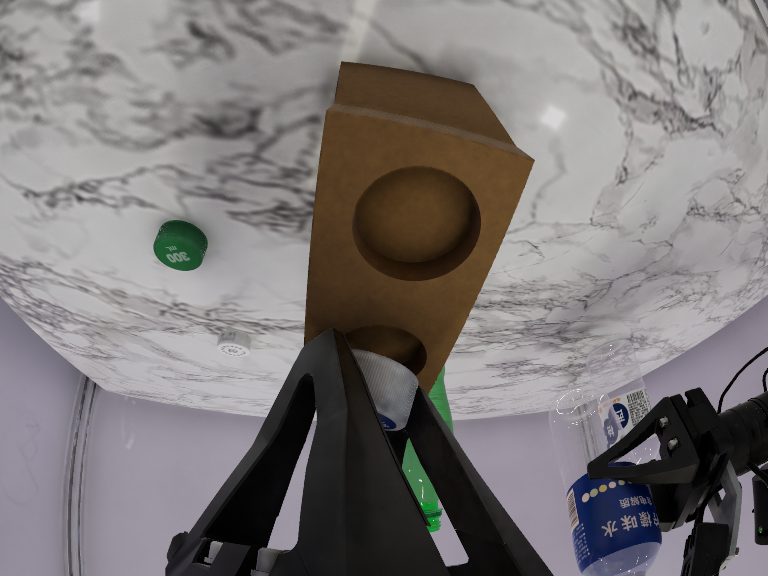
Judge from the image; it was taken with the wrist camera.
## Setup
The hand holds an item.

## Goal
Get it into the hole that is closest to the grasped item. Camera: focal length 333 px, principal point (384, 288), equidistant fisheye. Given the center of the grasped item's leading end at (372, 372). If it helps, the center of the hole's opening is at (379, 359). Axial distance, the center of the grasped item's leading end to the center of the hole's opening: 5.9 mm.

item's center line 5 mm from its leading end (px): (368, 385)
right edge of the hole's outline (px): (426, 360)
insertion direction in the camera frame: [0.01, -0.61, 0.79]
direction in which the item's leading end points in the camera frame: [0.28, -0.77, 0.58]
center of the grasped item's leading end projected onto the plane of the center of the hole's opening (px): (373, 358)
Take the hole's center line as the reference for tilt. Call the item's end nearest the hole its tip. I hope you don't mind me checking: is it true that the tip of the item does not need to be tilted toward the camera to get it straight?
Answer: Yes
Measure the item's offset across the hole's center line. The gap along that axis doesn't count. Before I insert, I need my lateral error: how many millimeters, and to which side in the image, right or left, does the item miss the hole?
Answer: 2.0 mm, left
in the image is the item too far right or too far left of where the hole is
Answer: too far left
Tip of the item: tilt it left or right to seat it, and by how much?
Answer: Left by 14.9°
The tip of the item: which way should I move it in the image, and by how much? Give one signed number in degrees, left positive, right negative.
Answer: 14.9°
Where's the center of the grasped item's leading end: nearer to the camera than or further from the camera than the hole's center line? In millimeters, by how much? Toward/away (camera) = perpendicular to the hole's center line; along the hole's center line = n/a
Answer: 0.3 mm nearer
